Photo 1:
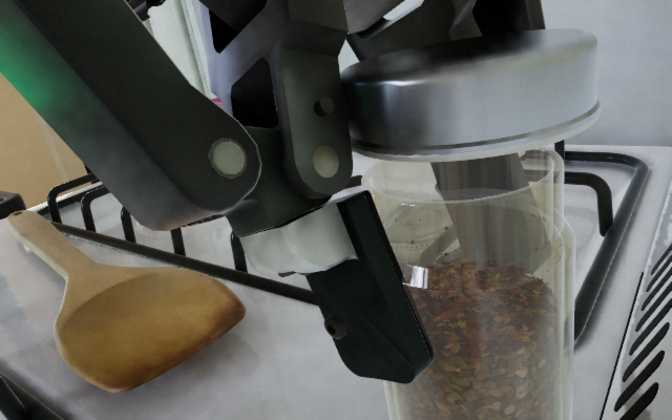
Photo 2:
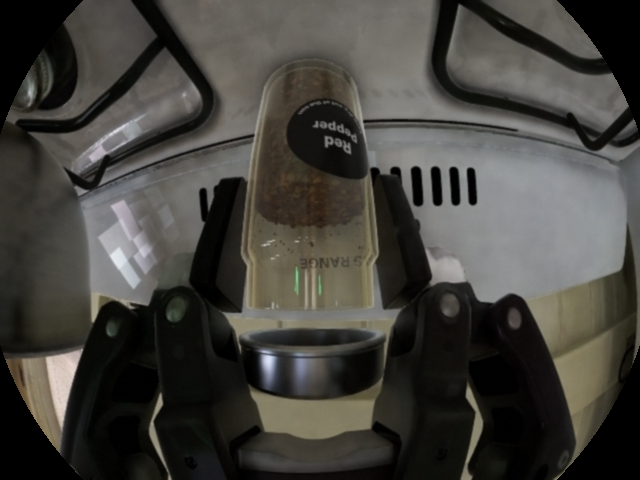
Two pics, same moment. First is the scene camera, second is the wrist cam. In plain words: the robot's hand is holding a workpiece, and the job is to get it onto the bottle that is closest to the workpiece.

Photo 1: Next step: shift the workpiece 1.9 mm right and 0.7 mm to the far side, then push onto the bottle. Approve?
Not yet. That move goes the wrong way. Shift the workpiece 1.9 mm left and 0.7 mm to the far side. Then guide it straight on.
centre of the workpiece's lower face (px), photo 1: [464, 124]
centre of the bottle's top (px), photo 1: [457, 165]
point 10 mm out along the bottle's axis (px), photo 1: [453, 116]
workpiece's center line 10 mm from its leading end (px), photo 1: [460, 71]
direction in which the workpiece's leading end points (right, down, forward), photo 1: [0.17, 0.92, 0.36]
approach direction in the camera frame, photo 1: [0.17, 0.91, 0.38]
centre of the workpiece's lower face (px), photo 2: [312, 334]
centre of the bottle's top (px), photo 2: [310, 308]
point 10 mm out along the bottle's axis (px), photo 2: [310, 340]
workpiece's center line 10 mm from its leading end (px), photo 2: [312, 364]
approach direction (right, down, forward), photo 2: [-0.02, -0.97, 0.26]
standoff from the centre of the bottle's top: 8.4 mm
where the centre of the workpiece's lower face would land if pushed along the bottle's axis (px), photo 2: [311, 308]
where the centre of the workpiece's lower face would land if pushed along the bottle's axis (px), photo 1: [467, 166]
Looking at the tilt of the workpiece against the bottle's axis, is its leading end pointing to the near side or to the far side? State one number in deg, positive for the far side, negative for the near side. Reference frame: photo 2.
1
